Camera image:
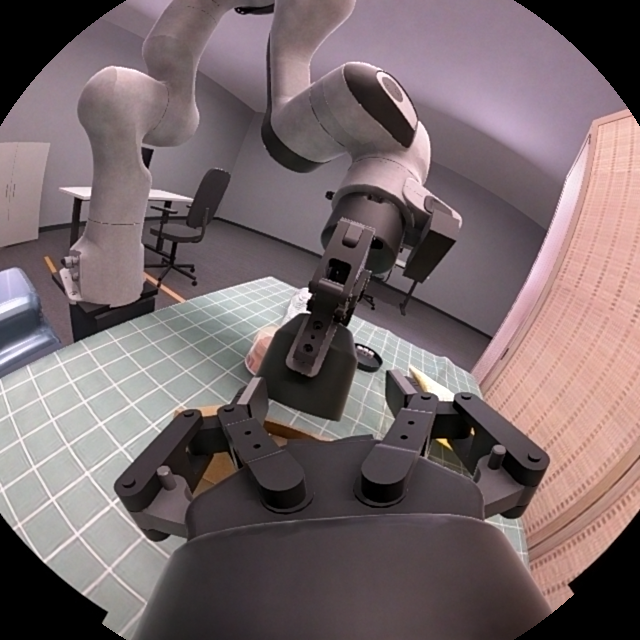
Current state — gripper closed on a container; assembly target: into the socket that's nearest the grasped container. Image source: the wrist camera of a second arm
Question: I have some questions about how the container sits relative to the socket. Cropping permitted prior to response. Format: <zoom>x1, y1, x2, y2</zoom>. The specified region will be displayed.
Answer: <zoom>210, 340, 380, 510</zoom>
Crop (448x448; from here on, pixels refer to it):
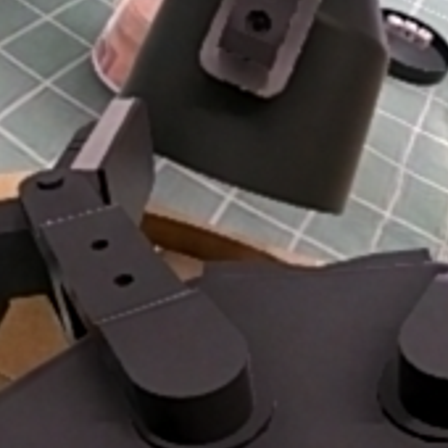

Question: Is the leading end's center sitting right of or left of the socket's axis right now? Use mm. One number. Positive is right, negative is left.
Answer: -4

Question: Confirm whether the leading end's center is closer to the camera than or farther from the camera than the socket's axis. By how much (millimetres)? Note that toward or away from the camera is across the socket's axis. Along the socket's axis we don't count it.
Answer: Can't tell exactly from this view: probably between 6 mm closer and 9 mm farther. I'd look again from closer, or from another side.

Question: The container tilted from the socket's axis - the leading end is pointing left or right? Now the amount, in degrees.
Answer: left, 1°

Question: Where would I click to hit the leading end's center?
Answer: (224, 169)

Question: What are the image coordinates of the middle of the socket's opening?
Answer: (208, 254)

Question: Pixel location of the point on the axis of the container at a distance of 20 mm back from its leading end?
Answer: (247, 108)

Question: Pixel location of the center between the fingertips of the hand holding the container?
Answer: (247, 97)

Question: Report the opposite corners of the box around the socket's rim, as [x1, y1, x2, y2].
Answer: [80, 204, 335, 309]

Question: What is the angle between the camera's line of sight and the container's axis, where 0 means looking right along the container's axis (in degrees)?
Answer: 85°

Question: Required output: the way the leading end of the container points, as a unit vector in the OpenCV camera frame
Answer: [-0.35, 0.91, -0.24]

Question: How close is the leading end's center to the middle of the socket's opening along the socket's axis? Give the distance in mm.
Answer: 25 mm

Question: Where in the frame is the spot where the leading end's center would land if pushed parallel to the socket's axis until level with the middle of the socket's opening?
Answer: (197, 245)
